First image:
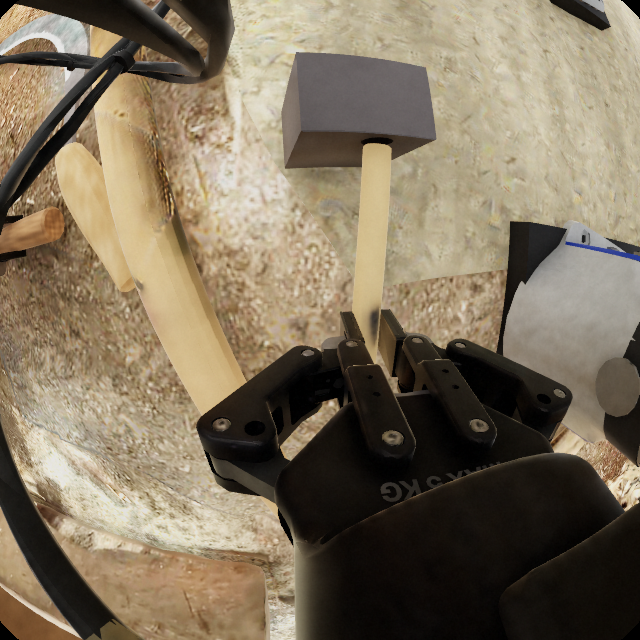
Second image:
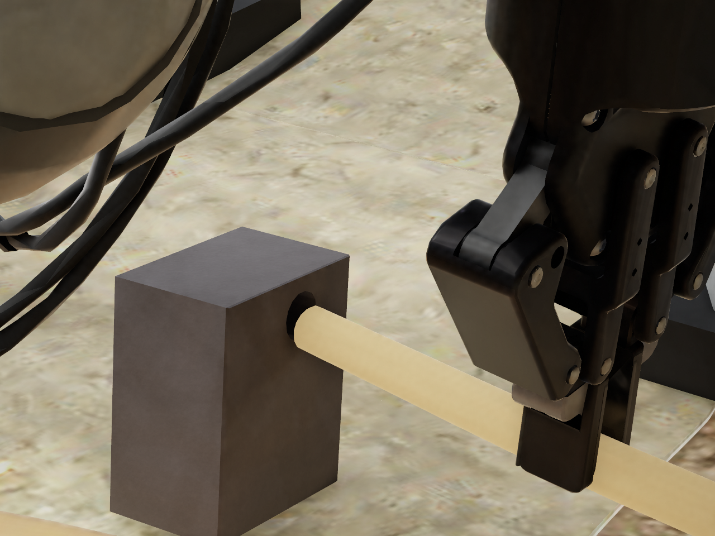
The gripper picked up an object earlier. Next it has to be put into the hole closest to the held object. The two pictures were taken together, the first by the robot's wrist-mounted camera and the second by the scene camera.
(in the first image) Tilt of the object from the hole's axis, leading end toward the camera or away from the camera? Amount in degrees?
Toward, 5°
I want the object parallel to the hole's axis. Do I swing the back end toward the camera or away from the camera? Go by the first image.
Toward
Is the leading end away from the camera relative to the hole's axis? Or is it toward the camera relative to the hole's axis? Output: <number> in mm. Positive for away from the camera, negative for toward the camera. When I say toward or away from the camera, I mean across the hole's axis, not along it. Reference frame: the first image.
+4
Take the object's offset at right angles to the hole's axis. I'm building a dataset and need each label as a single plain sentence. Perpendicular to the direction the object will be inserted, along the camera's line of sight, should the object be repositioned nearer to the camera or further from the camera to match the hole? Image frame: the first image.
It should be repositioned nearer to the camera.
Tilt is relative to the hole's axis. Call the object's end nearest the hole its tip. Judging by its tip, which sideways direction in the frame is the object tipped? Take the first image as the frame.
Right
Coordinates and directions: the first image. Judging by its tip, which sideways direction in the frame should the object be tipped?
Left
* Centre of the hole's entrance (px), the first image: (376, 141)
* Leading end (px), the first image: (377, 145)
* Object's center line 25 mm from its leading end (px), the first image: (376, 194)
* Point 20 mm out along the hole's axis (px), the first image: (380, 181)
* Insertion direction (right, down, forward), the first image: [-0.07, -0.95, -0.29]
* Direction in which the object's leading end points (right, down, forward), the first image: [-0.01, -0.92, -0.39]
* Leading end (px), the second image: (305, 325)
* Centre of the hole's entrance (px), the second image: (301, 315)
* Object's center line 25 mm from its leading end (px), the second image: (372, 354)
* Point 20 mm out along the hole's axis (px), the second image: (356, 331)
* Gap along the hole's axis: 1 mm
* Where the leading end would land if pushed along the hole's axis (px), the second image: (303, 325)
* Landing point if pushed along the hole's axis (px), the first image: (377, 143)
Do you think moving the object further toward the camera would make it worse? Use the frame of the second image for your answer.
No
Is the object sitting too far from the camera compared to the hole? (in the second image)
Yes
